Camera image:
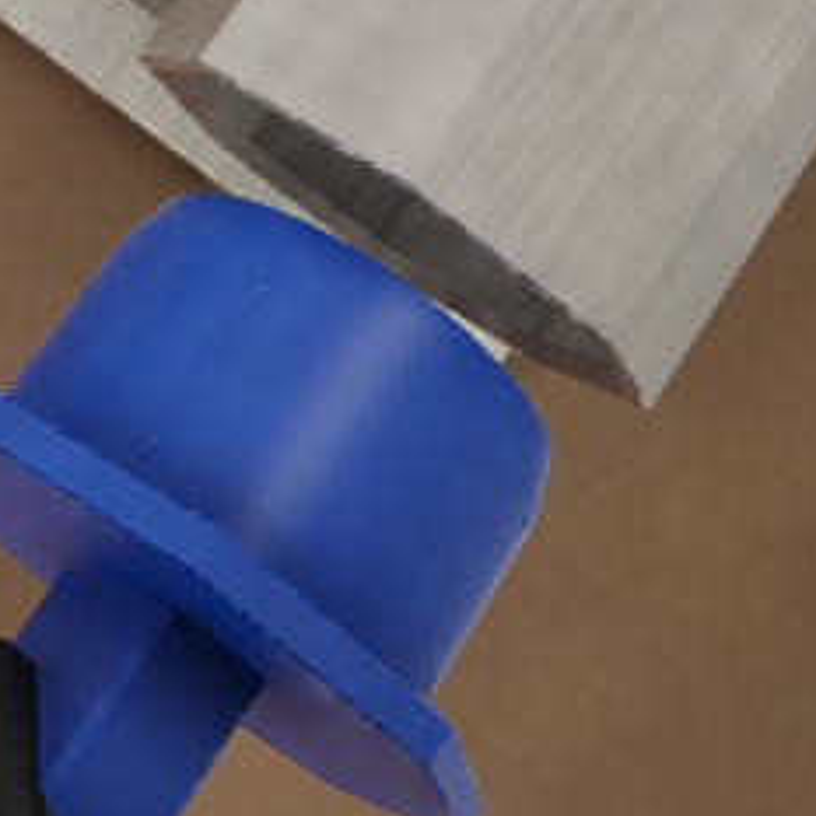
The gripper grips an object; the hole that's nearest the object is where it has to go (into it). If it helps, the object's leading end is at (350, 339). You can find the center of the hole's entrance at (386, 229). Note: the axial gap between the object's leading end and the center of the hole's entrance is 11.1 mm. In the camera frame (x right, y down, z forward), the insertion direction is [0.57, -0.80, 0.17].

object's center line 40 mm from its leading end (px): (113, 688)
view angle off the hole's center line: 83 degrees
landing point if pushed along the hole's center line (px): (412, 247)
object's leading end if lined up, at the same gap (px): (323, 320)
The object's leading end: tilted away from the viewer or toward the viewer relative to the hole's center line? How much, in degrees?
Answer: away, 14 degrees
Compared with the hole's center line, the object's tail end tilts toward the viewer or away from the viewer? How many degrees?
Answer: toward, 14 degrees
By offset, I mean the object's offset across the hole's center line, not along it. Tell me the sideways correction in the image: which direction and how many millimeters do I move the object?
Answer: Left, 3.2 mm
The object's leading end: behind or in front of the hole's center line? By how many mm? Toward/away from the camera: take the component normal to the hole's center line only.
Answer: Hard to tell from this view: probably between 6.0 mm in front and 6.0 mm behind. A closer look or another angle would help.
